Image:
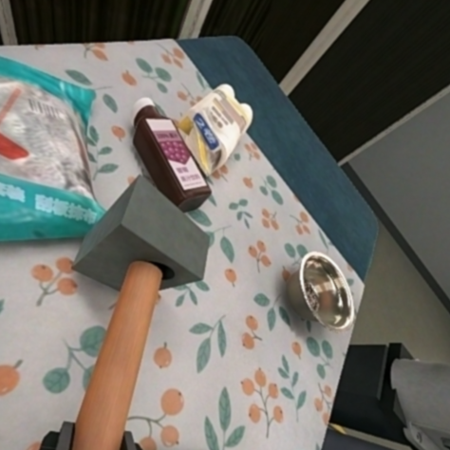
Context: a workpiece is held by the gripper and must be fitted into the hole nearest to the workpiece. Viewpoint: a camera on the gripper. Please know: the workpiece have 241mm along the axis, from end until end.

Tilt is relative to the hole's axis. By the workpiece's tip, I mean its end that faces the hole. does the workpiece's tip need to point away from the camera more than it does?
no

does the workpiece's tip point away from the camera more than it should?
yes

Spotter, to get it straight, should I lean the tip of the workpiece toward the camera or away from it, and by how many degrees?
Toward the camera, 2°

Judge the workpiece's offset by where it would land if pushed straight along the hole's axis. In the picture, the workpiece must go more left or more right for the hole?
More right

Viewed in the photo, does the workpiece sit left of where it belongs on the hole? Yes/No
Yes

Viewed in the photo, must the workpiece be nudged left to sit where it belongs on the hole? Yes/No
No
